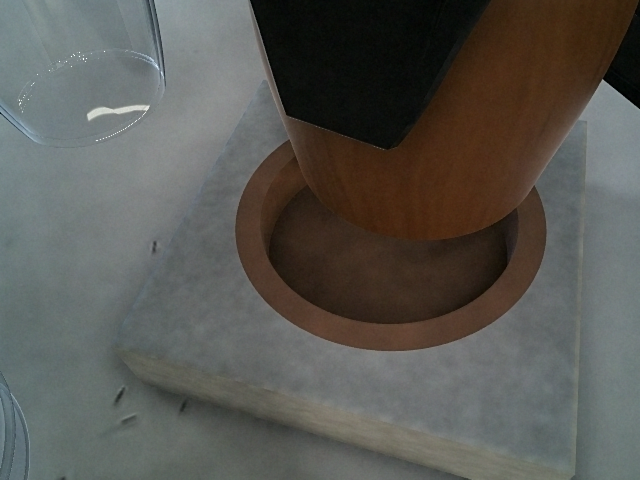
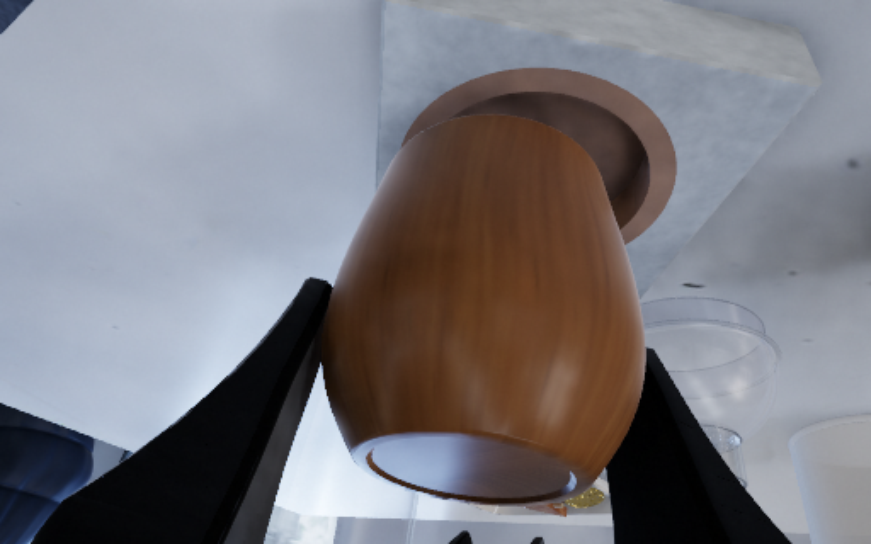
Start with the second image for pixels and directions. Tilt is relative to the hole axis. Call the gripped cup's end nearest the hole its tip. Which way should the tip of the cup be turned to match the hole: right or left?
Right
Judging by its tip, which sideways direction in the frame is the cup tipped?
Left
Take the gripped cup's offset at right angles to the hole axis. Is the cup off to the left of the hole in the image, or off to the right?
It's off to the left.
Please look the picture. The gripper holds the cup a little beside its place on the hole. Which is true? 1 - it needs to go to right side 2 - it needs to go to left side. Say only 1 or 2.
1
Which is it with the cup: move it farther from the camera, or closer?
Move it farther from the camera, 7 mm.
